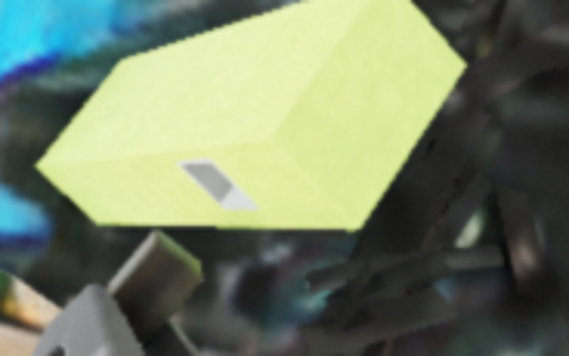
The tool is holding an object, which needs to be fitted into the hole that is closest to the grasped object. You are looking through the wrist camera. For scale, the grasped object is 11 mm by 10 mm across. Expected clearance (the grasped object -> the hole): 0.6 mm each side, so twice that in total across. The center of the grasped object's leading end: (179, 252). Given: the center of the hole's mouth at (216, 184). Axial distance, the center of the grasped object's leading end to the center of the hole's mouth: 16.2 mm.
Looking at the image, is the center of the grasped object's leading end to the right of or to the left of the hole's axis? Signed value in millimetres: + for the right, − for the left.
1.8
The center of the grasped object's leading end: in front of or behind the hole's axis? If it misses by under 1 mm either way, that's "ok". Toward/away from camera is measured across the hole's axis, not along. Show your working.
Leading end at (179, 252), hole at (216, 184)
Gap along the axis ≈ 16.2 mm
Pushed straight in, it lands at (228, 185)
Its miss has a component of 6.1 px toward the viewer
Scale that way ≈ 1.87 px/mm
Offset = 6.1 / 1.87 = 3.3 mm
Final answer: In front
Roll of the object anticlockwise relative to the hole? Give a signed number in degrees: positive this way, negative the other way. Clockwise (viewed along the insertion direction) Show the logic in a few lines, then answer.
Across its leading end, its midline runs from (156, 234) to (202, 270)
Matched to the hole, that would run from (157, 236) to (202, 268)
So it's rolled about 12° anticlockwise
Final answer: 12
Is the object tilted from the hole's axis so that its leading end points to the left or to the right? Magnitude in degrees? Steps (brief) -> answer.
Leading end at (179, 252)
10 mm back along its center line: (145, 293)
If it were straight, that would be at (148, 295)
The difference has a component of 4.0 px to the left
At about 5.51 px/mm, that's 4.0 / 5.51 = 0.7 mm
Its back end leans asin(0.7 / 10) = 4° that way, so its leading end points to the right
Final answer: Right, 4°
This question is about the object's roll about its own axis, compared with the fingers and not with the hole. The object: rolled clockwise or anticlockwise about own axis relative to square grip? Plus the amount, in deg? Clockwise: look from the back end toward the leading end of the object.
Anticlockwise, 14°
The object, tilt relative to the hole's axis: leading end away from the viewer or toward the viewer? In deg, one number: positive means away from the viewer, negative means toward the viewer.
-27
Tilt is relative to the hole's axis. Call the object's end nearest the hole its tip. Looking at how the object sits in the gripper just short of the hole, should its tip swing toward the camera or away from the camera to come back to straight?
Its tip should swing 27° away from the camera.
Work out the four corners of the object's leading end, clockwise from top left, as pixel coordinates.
(155, 227), (201, 262), (204, 279), (157, 241)
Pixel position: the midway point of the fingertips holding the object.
(109, 321)
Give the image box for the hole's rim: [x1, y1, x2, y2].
[181, 162, 253, 205]
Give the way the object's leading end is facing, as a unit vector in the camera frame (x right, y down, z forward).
[0.62, -0.77, -0.16]
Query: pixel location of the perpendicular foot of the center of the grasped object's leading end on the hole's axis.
(169, 250)
